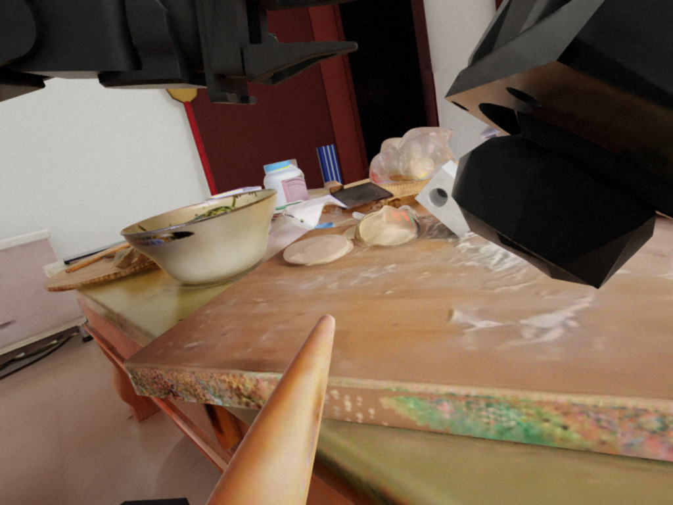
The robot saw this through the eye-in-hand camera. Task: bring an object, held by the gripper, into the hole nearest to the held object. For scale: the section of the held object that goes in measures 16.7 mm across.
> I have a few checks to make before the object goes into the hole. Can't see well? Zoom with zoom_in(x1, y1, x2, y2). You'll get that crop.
zoom_in(190, 90, 580, 480)
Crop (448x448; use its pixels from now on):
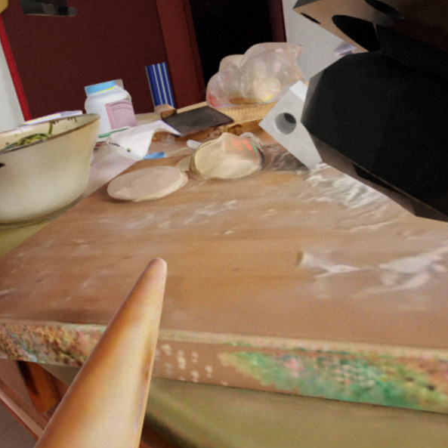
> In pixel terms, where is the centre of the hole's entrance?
(284, 123)
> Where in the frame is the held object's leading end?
(159, 261)
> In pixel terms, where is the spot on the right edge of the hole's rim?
(296, 124)
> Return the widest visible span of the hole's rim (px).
23 px
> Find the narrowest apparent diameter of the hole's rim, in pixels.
22 px
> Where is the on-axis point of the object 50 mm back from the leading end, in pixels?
(106, 400)
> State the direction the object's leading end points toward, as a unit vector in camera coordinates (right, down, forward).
[0.24, -0.52, 0.82]
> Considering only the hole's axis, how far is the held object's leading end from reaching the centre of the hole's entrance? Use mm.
Can't tell exactly at this size: about 186 to 220 mm. A closer look would help.
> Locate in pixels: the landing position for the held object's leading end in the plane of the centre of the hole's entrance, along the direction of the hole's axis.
(284, 124)
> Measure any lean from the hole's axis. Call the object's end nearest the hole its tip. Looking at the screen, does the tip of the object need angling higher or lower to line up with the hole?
Lower
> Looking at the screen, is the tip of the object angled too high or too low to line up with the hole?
Too high
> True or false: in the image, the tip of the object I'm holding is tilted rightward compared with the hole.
False
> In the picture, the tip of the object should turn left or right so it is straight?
right
